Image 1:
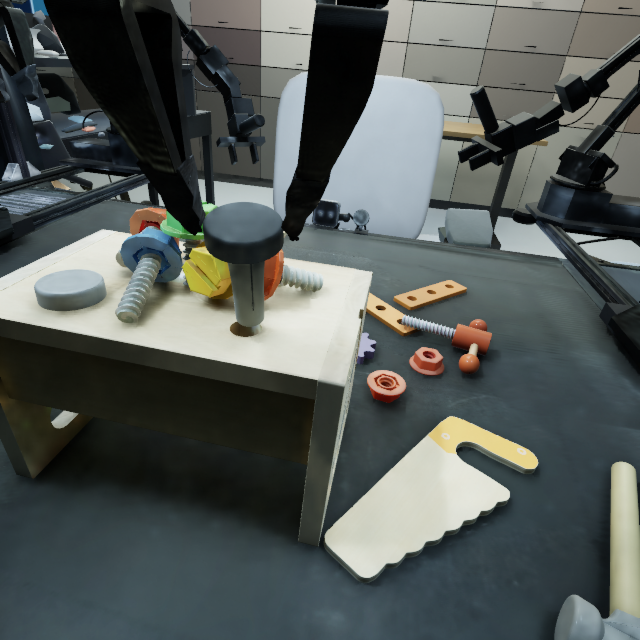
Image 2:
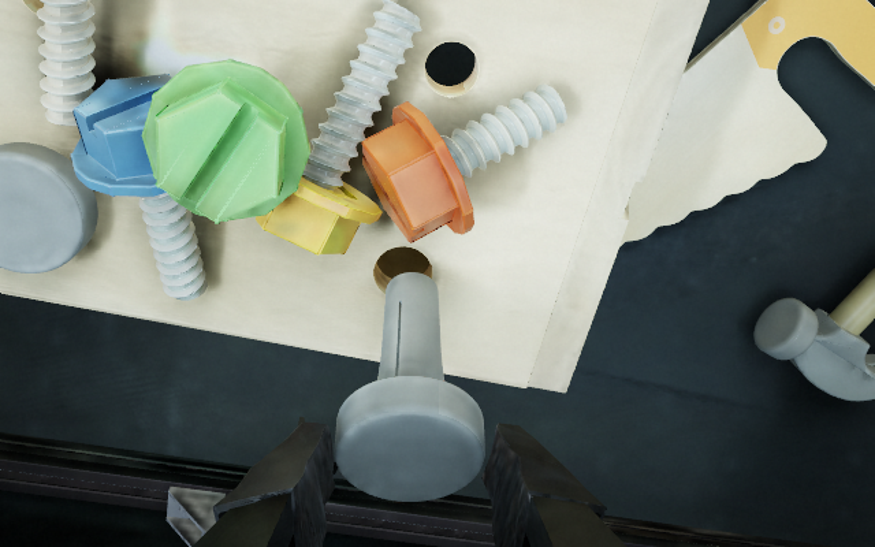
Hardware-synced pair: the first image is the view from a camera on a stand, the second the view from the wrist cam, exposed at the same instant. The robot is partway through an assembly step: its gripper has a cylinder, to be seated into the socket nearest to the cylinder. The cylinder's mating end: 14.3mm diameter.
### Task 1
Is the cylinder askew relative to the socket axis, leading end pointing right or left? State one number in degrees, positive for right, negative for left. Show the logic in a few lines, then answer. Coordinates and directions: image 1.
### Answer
Leading end at (250, 317)
50 mm back along its center line: (244, 231)
If it were straight, that would be at (249, 218)
The difference has a component of 5.3 px left
At about 2.39 px/mm, that's 5.3 / 2.39 = 2.2 mm
Its rear end leans asin(2.2 / 50) = 3° that way, so its leading end points right
Final answer: 3
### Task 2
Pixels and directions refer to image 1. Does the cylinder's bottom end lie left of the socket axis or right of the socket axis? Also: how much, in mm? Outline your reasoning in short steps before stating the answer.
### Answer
Leading end at (250, 317), socket at (245, 328)
Gap along the axis ≈ 7.7 mm
Pushed straight in, it lands at (250, 330)
Its miss has a component of 4.5 px right
Scale that way ≈ 1.99 px/mm
Offset = 4.5 / 1.99 = 2.3 mm
Final answer: right, 2.3 mm
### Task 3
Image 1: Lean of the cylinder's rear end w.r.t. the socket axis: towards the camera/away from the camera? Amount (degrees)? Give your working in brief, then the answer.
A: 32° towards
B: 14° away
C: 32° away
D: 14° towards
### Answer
If it were straight, the cylinder would be seen about 59° from end-on
It's seen about 45° from end-on
Its rear end leans 59 - 45 = 14° towards the camera, so its leading end points away from the camera
Final answer: D
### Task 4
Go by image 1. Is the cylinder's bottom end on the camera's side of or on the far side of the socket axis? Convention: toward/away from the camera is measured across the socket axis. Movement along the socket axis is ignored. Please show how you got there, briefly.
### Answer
Image 1: leading end at (250, 317), socket at (245, 328)
Image 2: leading end at (412, 291), socket at (403, 273)
Let g be the gap along the axis, d the offset away from image 1's camera, and s the offset to the right in image 1
s ≈ 2.2 mm
In image 1 it looks 5.4 mm out along the axis: 0.84 g + 0.54 d = 5.4
In image 2 it looks 4.7 mm out along the axis: 0.44 g - 0.89 d - 0.15 s = 4.7
Solving: g = 7.6 mm, d = -1.9 mm
Final answer: camera's side
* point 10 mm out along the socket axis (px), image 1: (245, 311)
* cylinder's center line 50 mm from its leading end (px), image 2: (410, 442)
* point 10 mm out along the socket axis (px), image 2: (402, 290)
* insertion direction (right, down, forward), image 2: [-0.03, -0.44, 0.90]
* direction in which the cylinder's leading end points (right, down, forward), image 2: [-0.02, -0.64, 0.77]
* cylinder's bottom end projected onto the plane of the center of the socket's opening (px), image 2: (412, 278)
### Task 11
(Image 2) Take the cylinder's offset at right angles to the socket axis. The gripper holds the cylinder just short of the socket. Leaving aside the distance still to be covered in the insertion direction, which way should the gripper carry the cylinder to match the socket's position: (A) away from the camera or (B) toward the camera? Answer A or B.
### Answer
B
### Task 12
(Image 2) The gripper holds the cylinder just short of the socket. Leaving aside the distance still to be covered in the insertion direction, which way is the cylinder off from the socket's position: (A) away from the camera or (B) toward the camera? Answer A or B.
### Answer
A
